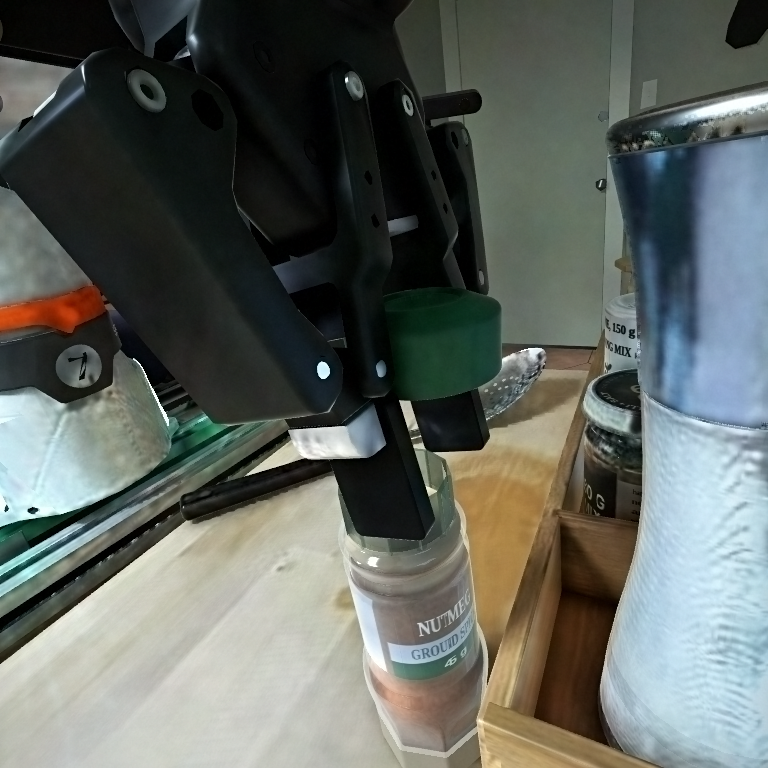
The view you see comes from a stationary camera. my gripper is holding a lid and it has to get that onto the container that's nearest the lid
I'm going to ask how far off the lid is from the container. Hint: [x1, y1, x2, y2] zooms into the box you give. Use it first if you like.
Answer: [290, 170, 650, 530]
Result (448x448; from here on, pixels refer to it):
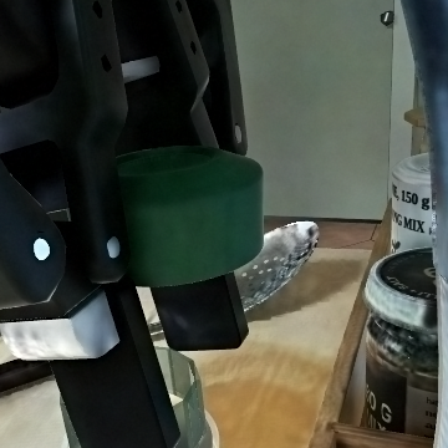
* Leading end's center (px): [169, 248]
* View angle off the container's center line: 57 degrees
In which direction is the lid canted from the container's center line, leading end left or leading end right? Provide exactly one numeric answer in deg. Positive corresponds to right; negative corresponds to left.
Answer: -1
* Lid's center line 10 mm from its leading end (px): [164, 204]
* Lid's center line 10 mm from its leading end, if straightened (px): [163, 204]
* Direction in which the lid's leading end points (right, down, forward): [0.14, 0.92, 0.37]
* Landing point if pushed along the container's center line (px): [186, 380]
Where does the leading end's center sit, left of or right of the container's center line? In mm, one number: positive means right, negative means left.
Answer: 13.7
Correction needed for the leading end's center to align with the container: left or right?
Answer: Left
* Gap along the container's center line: 33.5 mm
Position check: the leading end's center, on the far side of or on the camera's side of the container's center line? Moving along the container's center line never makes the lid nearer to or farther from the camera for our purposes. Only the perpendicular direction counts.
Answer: Camera's side
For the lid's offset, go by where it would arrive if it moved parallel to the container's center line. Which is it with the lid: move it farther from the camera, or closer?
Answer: Move it farther from the camera, 2.9 mm.
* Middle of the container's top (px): [128, 381]
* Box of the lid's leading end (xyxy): [78, 219, 263, 288]
